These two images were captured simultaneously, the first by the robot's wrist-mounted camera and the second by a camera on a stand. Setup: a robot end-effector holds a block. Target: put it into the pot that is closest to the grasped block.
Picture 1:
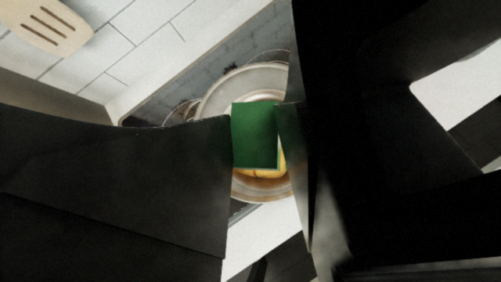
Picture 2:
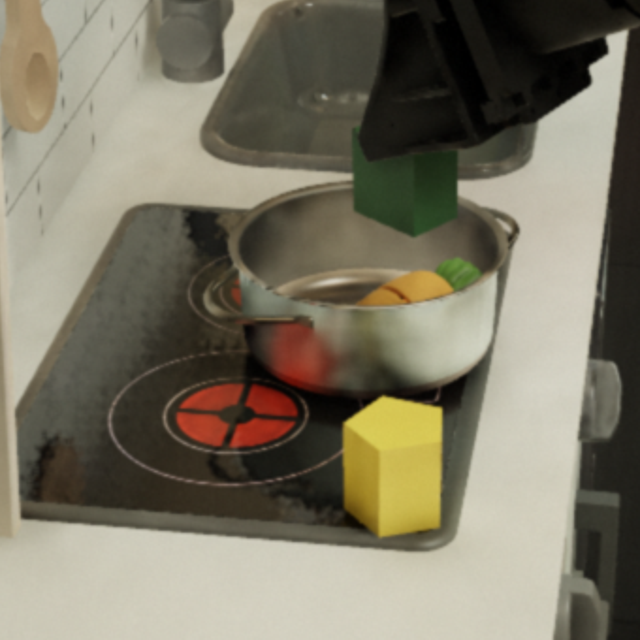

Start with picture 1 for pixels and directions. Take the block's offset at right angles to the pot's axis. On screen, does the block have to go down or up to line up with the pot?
Up
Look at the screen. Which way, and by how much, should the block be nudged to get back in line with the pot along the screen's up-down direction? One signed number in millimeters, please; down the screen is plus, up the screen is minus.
-16.7 mm
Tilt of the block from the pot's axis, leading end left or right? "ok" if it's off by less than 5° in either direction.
ok
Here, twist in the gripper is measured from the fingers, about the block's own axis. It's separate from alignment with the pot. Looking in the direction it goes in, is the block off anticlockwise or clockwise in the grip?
clockwise
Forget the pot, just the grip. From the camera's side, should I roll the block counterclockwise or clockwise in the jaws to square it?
counterclockwise
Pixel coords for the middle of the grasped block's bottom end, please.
[262, 145]
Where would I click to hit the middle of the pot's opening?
[258, 128]
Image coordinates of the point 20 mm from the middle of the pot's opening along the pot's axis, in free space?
[254, 122]
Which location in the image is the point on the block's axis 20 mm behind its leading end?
[258, 140]
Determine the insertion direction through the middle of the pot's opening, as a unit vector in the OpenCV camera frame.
[0.19, 0.17, 0.97]
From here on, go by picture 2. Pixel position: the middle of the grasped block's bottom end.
[405, 214]
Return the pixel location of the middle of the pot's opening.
[368, 240]
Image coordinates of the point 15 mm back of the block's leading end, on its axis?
[405, 182]
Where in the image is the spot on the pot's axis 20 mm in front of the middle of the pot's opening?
[368, 199]
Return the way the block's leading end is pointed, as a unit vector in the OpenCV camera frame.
[0.01, 0.88, 0.47]
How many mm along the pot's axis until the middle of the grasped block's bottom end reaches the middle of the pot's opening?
16.5 mm
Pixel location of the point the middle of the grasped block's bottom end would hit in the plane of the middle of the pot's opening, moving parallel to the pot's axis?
[404, 248]
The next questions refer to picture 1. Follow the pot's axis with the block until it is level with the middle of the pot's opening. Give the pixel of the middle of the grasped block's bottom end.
[265, 148]
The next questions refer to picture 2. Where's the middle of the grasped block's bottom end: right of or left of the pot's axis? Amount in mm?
15.9 mm right
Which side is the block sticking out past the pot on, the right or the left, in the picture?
right
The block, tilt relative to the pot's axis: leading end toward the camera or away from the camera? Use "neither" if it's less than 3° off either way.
neither
